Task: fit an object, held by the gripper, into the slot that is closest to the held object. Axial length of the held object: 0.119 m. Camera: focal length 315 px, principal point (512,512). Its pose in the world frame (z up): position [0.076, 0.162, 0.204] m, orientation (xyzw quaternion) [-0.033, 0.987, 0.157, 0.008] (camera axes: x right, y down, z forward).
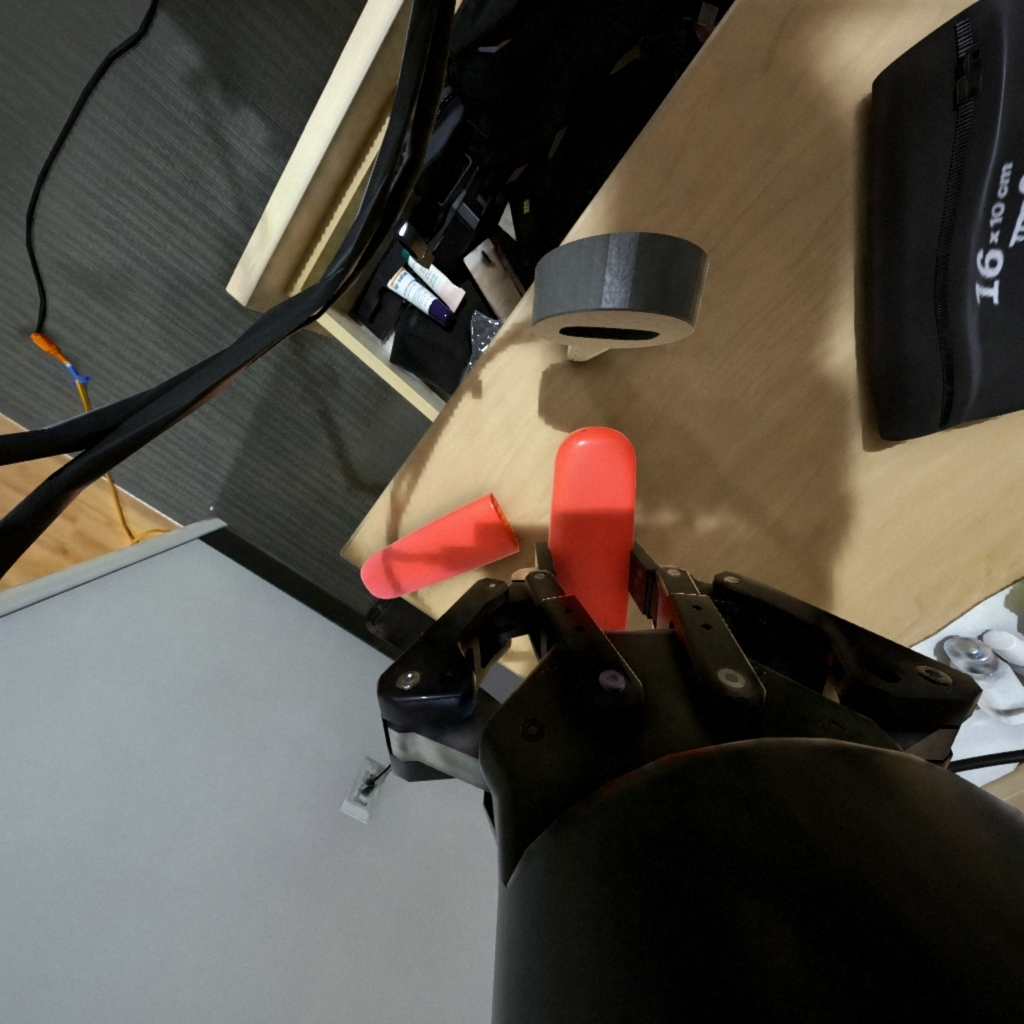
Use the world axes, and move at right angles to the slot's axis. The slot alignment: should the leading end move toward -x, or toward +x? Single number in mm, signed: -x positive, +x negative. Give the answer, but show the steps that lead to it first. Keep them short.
Move to the right ≈ -0.5 mm, along [-0.97, 0.00, 0.22]
Move away from the viewer ≈ -12.4 mm, along [-0.22, 0.00, -0.97]
x: -0.5 × -0.97 + -12.4 × -0.22 = 3.2 mm
Answer: -3.2

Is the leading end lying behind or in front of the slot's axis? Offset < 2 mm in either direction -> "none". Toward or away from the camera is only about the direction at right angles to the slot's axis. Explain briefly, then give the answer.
Leading end at (595,426), slot at (607,333)
Gap along the axis ≈ 34.0 mm
Pushed straight in, it lands at (608,340)
Its miss has a component of 7.2 px away from the viewer
Scale that way ≈ 0.58 px/mm
Offset = 7.2 / 0.58 = 12.4 mm
Answer: Behind

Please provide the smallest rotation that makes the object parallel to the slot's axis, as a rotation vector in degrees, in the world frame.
[-1, 0, -4]

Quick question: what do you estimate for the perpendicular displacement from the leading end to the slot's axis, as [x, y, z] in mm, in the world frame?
[3.2, 0.0, 12.0]

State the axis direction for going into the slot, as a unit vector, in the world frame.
[0.00, -1.00, 0.00]

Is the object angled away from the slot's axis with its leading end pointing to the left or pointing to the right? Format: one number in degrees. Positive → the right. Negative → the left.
-5

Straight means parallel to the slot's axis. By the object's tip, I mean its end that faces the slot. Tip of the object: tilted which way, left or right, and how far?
5° to the left
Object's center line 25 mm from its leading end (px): (592,482)
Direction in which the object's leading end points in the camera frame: [-0.01, -0.96, -0.29]
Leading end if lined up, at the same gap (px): (594,427)
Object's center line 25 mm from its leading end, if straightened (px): (588,482)
